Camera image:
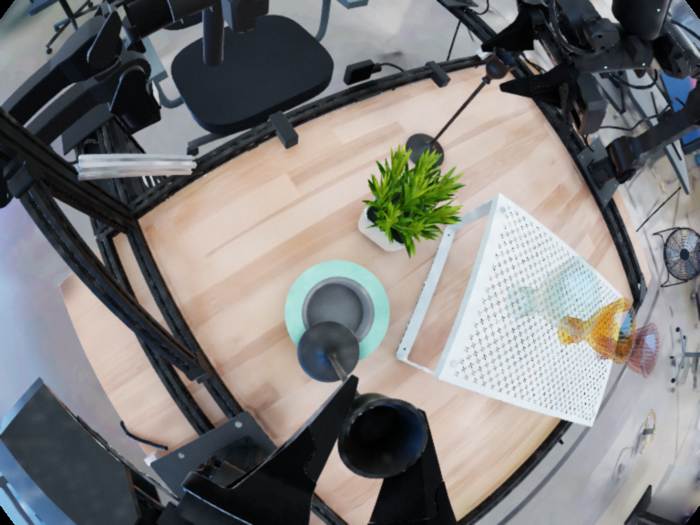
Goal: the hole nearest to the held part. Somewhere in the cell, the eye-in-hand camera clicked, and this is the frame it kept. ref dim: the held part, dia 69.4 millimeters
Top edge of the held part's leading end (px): x=328, y=321
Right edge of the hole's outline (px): x=370, y=313
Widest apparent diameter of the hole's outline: 64 px
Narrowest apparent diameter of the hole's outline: 63 px
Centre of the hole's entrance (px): x=338, y=313
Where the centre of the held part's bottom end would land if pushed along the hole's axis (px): x=328, y=351
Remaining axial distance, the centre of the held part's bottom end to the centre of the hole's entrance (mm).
Can't tell exactly when looking along the axis: about 0 to 7 mm. A side view would settle it.
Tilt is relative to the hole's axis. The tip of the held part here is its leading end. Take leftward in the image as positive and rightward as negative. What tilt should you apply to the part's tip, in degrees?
2°
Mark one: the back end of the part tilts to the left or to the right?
left
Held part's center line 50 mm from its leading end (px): x=333, y=359
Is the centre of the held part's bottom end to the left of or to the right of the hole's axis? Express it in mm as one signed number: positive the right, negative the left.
-11.9
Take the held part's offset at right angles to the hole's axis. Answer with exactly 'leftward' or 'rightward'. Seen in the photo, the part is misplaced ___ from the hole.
leftward
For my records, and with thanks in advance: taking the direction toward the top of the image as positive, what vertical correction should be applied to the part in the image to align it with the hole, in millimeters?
+43.3 mm
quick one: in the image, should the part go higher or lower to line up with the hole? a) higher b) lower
a
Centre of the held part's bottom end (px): x=328, y=351
